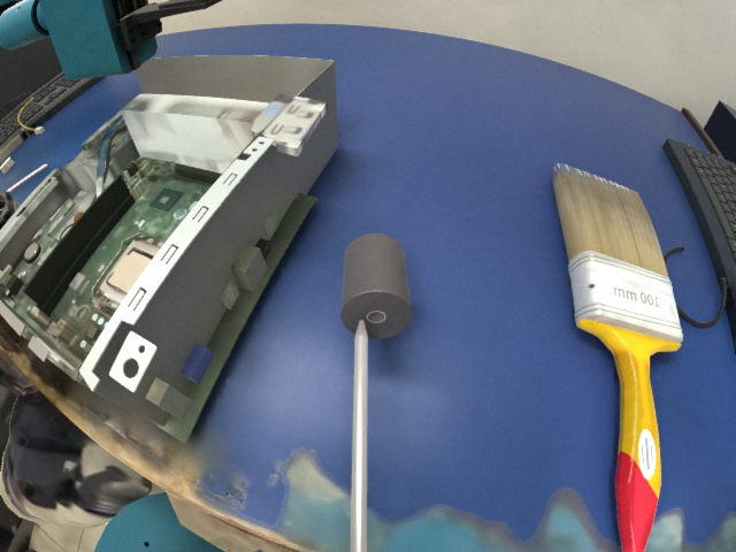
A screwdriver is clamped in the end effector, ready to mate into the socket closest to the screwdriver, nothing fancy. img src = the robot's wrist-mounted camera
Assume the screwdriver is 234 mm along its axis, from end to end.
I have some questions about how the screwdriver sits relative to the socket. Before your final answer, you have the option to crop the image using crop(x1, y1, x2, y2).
crop(310, 270, 430, 390)
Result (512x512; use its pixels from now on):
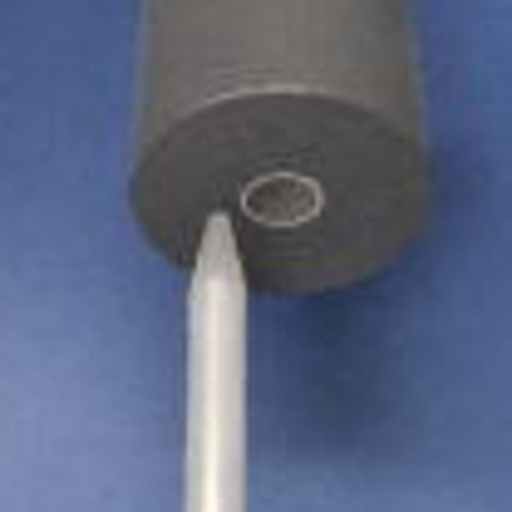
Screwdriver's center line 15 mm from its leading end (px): [216, 324]
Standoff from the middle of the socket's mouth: 0.29 cm
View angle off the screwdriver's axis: 53.3°
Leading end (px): [219, 215]
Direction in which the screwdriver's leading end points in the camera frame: [0.01, -0.72, 0.69]
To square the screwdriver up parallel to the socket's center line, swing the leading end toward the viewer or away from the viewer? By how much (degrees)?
Away, 5.2°
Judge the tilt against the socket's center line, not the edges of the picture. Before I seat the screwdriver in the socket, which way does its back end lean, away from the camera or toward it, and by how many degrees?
Away from the camera, by 5.2 degrees.
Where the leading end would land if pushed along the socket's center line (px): [219, 197]
